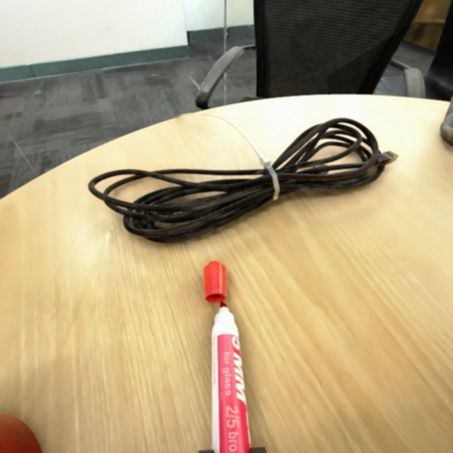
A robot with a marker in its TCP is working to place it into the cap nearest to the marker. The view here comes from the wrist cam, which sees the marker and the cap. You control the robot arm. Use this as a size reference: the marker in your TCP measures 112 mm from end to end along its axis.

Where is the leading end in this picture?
(222, 302)
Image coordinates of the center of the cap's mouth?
(215, 298)
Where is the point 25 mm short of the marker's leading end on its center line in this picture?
(224, 333)
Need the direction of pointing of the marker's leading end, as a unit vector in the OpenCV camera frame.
[-0.05, -0.54, 0.84]
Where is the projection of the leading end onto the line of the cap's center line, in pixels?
(215, 300)
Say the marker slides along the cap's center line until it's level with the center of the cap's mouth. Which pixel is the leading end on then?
(222, 299)
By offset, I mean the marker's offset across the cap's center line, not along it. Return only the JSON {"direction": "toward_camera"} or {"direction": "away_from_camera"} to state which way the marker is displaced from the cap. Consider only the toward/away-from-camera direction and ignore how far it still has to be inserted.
{"direction": "away_from_camera"}
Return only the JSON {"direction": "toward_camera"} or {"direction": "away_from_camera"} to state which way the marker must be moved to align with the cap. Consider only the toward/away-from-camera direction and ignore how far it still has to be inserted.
{"direction": "toward_camera"}
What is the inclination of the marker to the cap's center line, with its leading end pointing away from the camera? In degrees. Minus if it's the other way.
16
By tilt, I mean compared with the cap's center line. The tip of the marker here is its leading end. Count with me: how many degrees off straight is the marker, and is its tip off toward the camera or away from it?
16 degrees, away from the camera.
